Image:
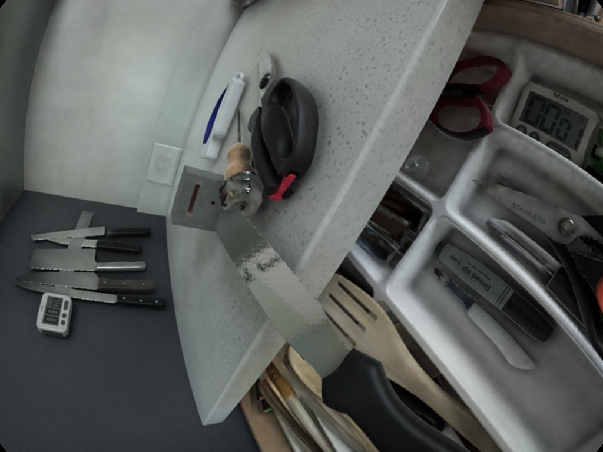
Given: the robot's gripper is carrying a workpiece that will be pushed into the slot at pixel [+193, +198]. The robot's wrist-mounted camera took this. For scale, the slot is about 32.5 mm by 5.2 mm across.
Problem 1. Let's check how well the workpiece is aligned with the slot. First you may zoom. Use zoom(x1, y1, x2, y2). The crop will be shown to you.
zoom(110, 130, 300, 320)
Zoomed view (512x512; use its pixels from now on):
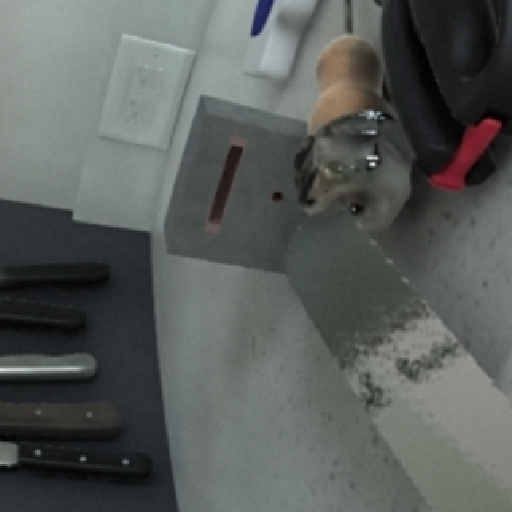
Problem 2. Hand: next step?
Tilt the workpiece's rear end 4 degrees left and 7 degrees to the near side, pivoting on its leading end. Roll it 18 degrees counterclockwise, as seen from its rear end. Move the workpiece 1.90 cm left and 0.36 cm to the far side. Then push it straight in.
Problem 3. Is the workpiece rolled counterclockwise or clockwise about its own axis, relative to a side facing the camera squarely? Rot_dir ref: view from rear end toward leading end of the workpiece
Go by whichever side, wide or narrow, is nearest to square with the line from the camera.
Counterclockwise
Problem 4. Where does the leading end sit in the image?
(302,223)
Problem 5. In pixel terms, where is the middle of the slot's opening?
(224,185)
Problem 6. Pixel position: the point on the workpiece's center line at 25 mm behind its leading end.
(332,267)
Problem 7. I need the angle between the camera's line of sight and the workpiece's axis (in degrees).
37
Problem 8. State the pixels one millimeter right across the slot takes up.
2.6
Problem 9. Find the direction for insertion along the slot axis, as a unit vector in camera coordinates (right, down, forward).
[-0.49, -0.46, 0.74]
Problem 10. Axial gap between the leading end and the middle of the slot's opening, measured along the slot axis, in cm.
5.95 cm
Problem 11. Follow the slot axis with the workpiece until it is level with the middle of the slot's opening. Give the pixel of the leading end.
(266,157)
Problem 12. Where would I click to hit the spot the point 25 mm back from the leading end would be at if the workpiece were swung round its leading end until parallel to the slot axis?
(323,261)
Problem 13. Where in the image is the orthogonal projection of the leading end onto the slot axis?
(250,258)
